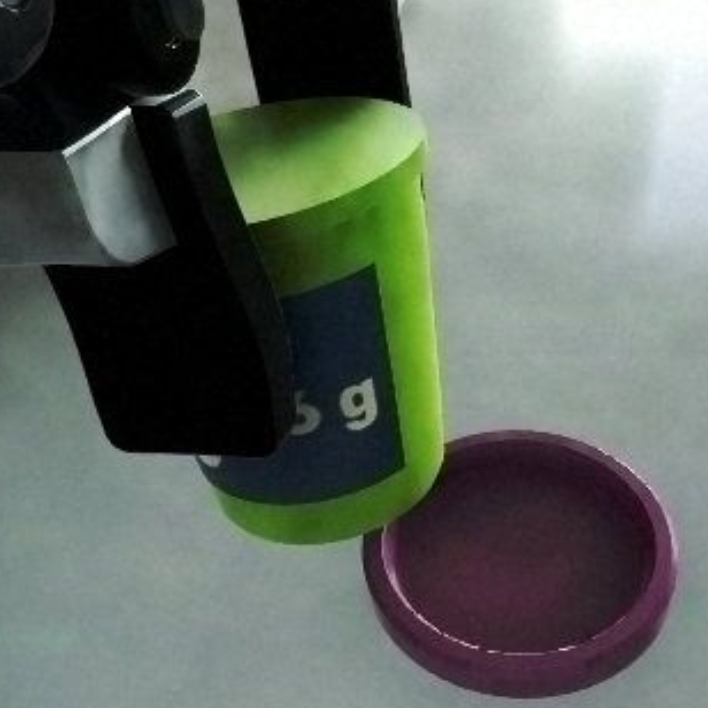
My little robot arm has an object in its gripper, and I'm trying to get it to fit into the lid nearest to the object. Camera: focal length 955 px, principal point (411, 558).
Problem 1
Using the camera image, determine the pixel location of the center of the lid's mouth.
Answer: (517, 536)
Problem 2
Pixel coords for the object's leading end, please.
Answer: (330, 469)
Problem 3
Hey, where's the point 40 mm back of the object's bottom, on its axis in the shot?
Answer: (263, 211)
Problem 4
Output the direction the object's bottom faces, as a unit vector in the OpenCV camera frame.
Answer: [0.16, 0.76, 0.64]
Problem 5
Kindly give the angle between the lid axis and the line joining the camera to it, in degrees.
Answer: 42°
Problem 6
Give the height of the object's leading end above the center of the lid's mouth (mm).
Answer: 9 mm
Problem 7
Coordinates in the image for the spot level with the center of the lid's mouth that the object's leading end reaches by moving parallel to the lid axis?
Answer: (338, 510)
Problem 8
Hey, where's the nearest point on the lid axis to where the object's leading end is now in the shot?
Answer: (517, 494)
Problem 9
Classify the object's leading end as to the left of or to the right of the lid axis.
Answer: Left
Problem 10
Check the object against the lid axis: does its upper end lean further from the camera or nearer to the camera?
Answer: Further
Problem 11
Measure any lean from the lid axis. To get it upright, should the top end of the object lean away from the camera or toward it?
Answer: toward
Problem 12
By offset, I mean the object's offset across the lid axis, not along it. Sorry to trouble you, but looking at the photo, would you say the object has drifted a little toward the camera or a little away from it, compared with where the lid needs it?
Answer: away
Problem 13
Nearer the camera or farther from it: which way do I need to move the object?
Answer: Nearer the camera.
